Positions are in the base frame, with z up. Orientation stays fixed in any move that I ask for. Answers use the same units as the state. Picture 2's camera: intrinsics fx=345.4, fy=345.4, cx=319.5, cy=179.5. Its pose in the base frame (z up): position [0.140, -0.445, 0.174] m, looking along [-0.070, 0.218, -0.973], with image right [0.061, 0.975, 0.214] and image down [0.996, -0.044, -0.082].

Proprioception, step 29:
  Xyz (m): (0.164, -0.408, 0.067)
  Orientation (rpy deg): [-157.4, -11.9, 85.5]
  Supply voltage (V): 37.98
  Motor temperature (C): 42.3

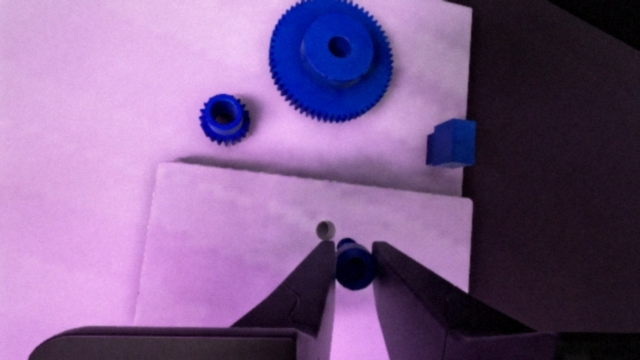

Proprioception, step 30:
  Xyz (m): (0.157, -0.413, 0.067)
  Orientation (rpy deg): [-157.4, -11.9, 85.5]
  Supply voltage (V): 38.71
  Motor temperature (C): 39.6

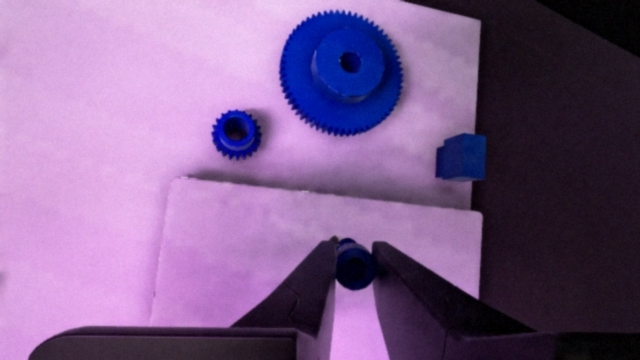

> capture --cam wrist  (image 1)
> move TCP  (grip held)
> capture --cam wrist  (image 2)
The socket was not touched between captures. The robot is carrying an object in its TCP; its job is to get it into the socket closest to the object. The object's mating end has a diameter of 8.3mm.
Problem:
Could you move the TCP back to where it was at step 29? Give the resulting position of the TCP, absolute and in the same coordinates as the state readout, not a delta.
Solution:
(0.164, -0.408, 0.067)
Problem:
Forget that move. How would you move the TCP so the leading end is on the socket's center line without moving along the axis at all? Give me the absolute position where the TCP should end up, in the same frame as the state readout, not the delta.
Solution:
(0.159, -0.410, 0.067)
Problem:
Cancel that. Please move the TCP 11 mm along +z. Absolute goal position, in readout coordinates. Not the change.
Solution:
(0.157, -0.413, 0.078)
